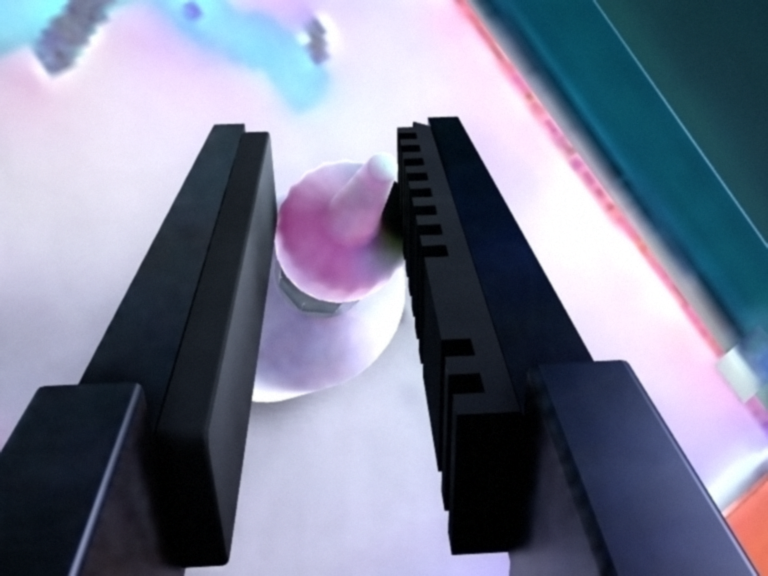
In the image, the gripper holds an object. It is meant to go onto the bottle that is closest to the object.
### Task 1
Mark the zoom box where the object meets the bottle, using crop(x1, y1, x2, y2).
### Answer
crop(180, 90, 440, 350)
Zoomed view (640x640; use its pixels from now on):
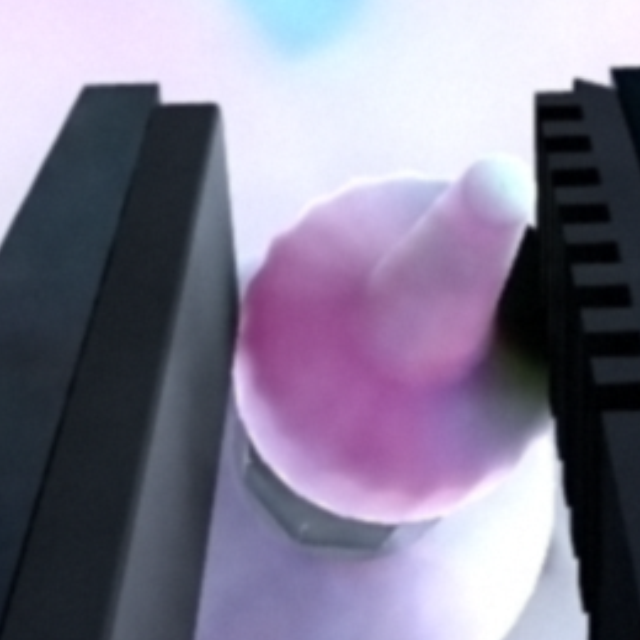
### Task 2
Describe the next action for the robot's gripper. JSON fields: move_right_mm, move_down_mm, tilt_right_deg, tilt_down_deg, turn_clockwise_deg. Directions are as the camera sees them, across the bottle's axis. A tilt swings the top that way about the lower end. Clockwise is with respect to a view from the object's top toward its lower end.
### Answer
{"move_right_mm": -0.7, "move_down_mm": 0.9, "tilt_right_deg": 1, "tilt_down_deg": -3, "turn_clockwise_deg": 0}
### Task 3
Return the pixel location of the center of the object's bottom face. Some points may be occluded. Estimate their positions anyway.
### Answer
(386, 370)
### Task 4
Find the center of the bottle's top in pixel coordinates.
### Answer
(354, 428)
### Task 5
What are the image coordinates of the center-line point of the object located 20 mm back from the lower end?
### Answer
(434, 281)
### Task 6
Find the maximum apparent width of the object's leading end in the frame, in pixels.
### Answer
311 px
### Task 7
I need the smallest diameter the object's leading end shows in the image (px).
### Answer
302 px
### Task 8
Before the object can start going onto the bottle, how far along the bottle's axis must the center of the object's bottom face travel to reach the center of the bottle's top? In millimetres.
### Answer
Unclear when looking along the axis: roughly 0 to 12 mm. A look from the side would settle it.
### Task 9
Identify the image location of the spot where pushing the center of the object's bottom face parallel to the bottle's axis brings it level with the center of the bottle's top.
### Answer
(365, 414)
